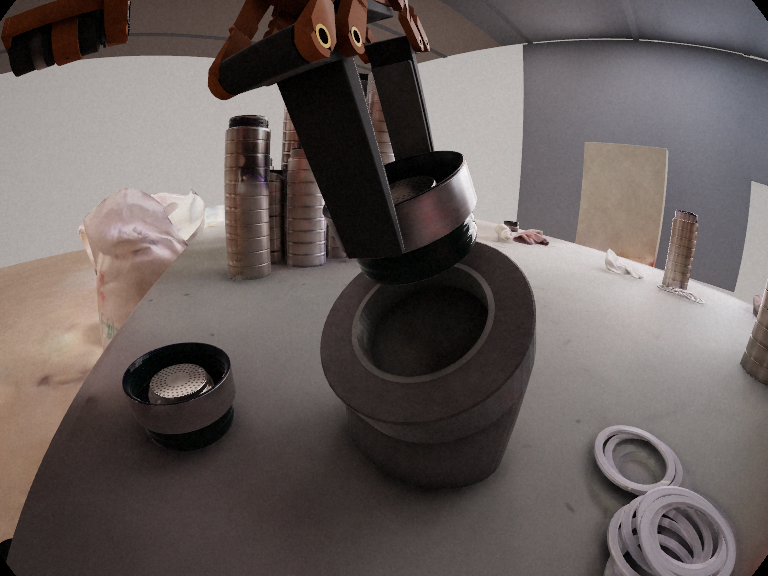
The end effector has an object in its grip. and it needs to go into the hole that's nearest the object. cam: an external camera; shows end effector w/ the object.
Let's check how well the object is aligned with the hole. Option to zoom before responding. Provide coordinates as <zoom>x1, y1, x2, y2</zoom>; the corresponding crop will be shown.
<zoom>270, 170, 580, 480</zoom>
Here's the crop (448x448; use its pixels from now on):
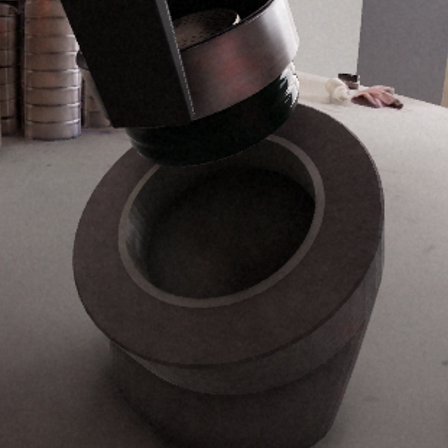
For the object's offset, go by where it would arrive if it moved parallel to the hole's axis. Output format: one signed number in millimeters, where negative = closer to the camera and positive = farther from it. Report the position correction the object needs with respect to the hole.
-32
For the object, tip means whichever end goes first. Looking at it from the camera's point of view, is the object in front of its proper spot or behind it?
behind
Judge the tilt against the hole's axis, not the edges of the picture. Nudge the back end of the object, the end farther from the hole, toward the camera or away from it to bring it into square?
Toward the camera
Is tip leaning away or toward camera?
toward
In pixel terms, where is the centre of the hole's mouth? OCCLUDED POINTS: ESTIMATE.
(216, 208)
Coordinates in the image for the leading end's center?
(214, 111)
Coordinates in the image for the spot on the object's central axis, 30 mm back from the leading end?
(183, 33)
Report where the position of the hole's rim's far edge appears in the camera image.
(191, 147)
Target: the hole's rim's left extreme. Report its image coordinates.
(126, 246)
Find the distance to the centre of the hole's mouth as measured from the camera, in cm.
14.3 cm
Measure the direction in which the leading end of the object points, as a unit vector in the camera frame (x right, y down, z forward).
[0.37, 0.76, 0.54]
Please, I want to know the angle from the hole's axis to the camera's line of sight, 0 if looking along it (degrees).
41.0°
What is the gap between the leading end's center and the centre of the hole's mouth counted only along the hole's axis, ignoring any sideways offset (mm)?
10 mm
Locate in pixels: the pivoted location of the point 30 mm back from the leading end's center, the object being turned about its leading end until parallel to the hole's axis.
(184, 40)
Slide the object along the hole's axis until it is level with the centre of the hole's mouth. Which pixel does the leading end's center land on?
(222, 131)
